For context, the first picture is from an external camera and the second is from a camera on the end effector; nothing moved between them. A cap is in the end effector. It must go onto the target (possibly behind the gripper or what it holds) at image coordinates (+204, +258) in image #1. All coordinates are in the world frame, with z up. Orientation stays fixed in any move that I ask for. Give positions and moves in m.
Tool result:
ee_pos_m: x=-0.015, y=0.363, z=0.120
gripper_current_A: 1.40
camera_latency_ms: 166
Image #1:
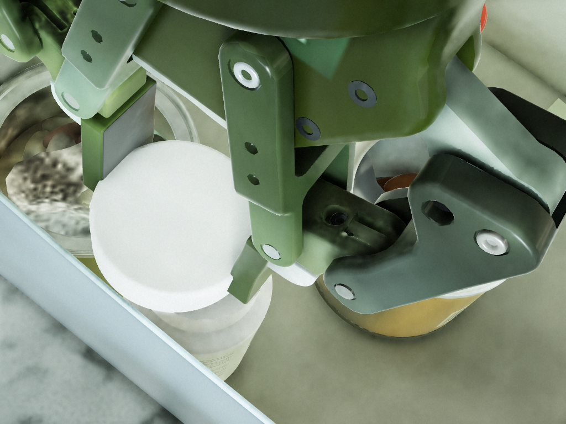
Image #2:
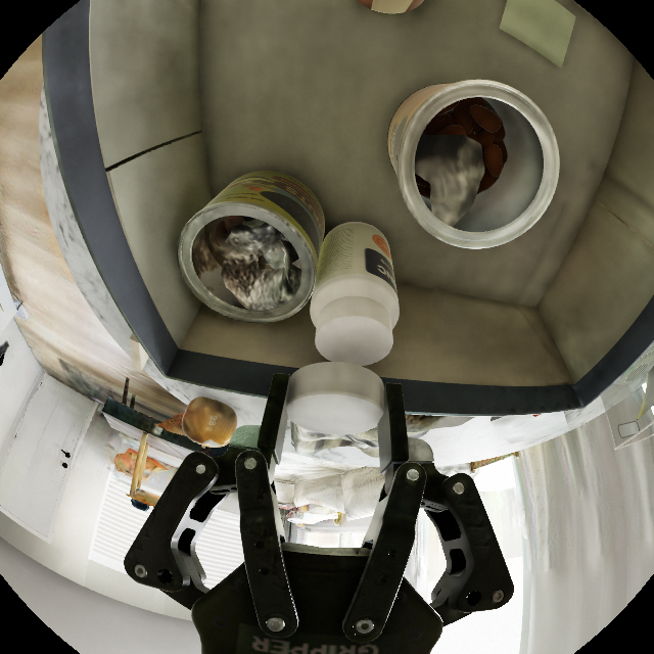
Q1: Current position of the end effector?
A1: x=-0.015, y=0.363, z=0.120
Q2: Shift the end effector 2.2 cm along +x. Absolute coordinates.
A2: x=0.007, y=0.363, z=0.120
